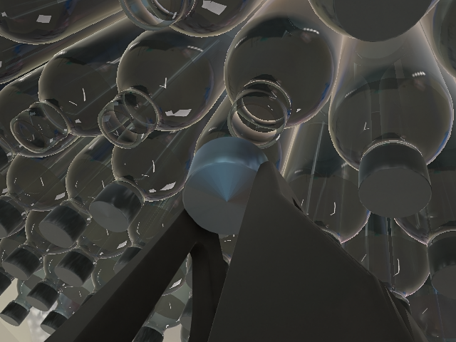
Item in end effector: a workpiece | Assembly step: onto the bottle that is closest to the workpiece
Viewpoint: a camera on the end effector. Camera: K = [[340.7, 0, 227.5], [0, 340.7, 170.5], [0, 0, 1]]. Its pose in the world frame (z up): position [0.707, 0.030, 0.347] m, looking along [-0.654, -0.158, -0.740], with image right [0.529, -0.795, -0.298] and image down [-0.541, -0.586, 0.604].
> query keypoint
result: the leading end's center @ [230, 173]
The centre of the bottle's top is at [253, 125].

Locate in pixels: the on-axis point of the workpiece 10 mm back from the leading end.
[228, 189]
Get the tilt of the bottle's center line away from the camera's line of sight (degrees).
34
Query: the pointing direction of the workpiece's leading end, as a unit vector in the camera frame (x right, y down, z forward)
[0.07, -0.51, 0.85]
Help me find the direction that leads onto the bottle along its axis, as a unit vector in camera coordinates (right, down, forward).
[0.30, -0.60, 0.74]
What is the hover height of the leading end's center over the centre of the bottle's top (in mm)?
36.3
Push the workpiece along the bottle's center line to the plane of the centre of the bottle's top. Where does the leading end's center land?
[255, 121]
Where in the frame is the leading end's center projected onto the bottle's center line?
[229, 177]
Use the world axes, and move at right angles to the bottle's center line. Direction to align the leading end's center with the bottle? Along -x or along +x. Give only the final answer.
-x
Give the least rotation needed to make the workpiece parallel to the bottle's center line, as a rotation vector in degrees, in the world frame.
[-6, -14, 0]
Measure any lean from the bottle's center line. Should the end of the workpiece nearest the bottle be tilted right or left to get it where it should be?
right
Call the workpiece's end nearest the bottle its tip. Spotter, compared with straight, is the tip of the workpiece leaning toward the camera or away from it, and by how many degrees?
Away from the camera, 12°
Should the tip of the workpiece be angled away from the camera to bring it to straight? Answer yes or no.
no
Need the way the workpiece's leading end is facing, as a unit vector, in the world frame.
[-0.24, 0.11, -0.96]
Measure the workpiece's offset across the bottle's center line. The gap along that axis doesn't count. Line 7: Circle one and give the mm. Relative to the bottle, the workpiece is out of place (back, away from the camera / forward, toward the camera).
Forward, toward the camera, 2.3 mm
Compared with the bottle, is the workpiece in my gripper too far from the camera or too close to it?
It's too close to the camera.
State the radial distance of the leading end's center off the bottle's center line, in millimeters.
2.3
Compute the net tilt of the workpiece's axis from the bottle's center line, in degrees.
16
